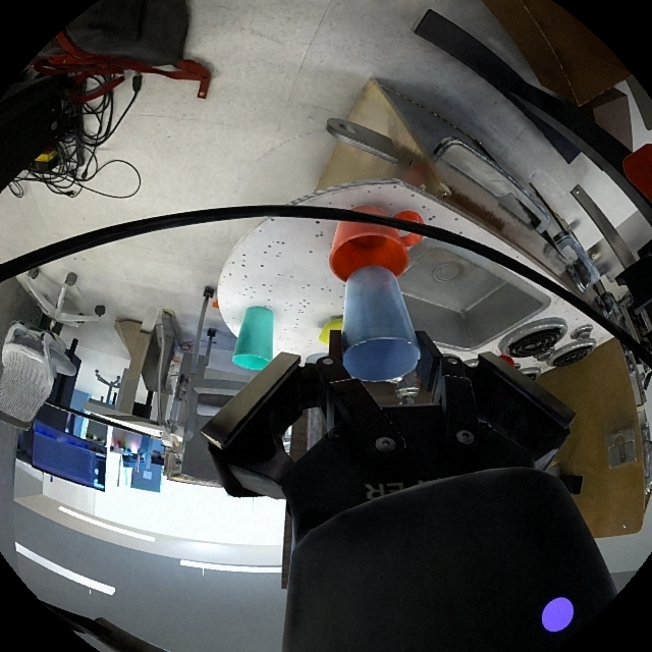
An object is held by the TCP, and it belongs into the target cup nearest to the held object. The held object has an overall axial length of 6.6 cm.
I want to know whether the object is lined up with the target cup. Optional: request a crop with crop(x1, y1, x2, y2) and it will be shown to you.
crop(270, 210, 490, 430)
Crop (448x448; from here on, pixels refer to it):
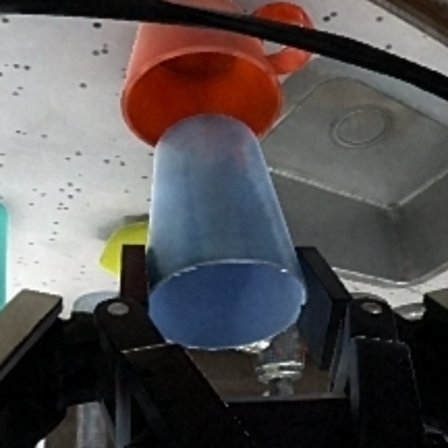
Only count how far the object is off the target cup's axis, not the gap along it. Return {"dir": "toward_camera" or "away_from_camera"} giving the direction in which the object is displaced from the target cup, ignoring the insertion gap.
{"dir": "away_from_camera"}
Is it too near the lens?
No
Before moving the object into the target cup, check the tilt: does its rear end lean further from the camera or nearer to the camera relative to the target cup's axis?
Nearer
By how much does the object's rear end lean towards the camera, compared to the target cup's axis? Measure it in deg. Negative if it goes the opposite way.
10
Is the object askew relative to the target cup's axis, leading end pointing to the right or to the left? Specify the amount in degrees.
Left, 2 degrees
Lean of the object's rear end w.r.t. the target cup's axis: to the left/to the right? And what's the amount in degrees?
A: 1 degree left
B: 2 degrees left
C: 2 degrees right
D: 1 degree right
C
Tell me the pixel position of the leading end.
(207, 153)
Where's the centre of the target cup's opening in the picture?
(202, 108)
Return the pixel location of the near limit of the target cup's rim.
(197, 52)
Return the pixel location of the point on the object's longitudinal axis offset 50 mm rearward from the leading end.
(220, 266)
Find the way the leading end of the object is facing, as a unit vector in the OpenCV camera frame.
[0.03, -0.78, 0.62]
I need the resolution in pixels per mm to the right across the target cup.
2.8
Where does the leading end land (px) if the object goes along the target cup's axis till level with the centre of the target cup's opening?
(204, 127)
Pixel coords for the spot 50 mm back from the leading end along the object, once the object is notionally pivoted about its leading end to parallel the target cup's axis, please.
(216, 280)
